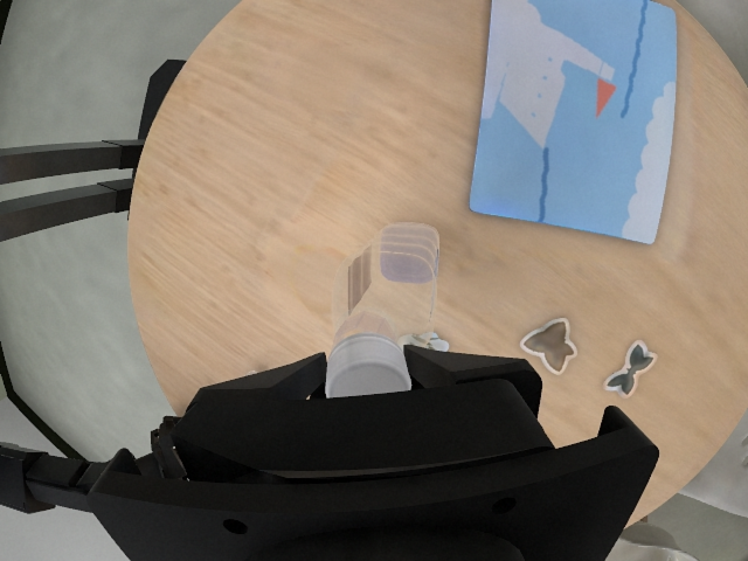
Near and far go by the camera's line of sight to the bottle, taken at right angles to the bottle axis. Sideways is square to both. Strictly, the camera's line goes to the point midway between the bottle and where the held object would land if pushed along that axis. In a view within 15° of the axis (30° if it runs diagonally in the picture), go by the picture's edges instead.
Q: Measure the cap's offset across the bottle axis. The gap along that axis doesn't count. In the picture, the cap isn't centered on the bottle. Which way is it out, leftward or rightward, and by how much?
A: Rightward, 4.1 mm

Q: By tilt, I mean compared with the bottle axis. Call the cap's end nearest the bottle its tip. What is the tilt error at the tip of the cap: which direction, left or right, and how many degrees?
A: Left, 16°

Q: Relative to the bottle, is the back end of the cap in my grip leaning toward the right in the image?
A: Yes

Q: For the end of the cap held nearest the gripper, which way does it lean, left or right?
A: right
